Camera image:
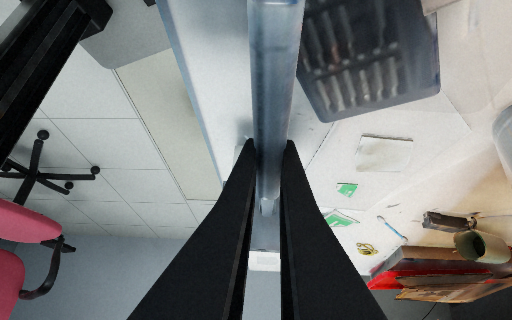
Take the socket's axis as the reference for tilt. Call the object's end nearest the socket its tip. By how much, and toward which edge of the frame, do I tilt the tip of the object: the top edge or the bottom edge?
9.7° toward the top edge
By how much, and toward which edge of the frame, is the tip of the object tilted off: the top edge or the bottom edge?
9.7° toward the bottom edge
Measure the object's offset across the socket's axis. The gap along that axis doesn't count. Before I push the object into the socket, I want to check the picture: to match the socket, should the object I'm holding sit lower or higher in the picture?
higher
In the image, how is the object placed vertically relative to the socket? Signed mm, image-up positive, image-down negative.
-6.0 mm
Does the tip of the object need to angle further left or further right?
Further right
